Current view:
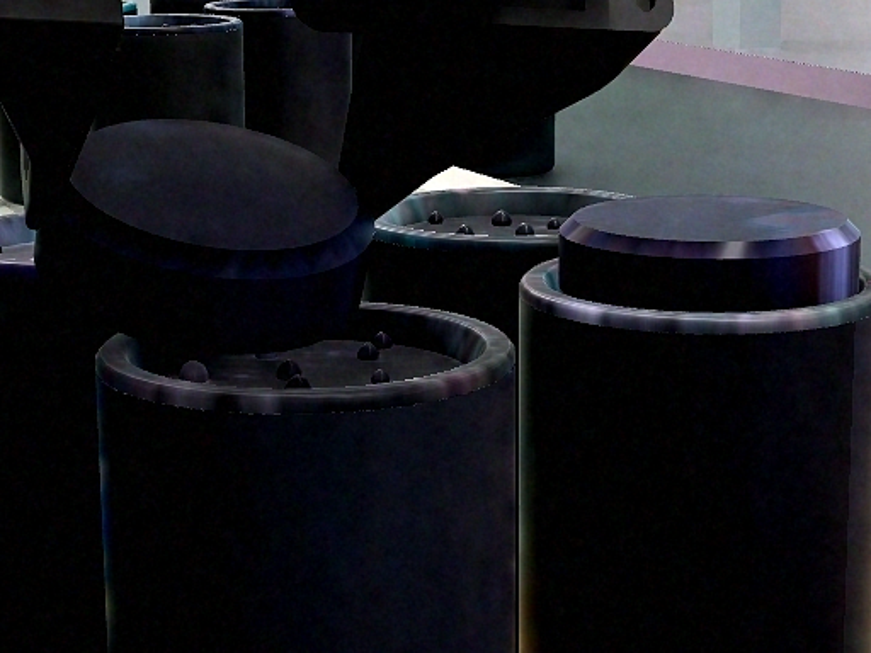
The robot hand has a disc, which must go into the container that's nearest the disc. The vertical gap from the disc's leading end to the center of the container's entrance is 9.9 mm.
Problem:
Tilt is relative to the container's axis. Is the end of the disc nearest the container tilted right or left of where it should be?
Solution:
left
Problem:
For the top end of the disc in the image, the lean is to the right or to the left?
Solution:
right
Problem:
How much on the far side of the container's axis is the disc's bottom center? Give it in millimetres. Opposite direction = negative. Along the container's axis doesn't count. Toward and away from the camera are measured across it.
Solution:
16.1
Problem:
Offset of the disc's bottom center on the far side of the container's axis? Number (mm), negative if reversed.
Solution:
16.1
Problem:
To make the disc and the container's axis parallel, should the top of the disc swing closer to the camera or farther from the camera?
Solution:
farther
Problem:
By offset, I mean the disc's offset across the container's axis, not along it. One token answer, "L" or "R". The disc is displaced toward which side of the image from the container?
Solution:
L
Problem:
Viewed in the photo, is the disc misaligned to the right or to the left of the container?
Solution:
Left
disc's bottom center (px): (199, 271)
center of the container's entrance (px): (306, 343)
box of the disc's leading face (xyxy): [34, 197, 360, 354]
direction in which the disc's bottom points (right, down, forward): [-0.19, 0.87, 0.46]
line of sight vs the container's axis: 77°
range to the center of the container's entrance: 39.3 cm
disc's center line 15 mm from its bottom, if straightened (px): (196, 187)
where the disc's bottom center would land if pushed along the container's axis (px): (200, 325)
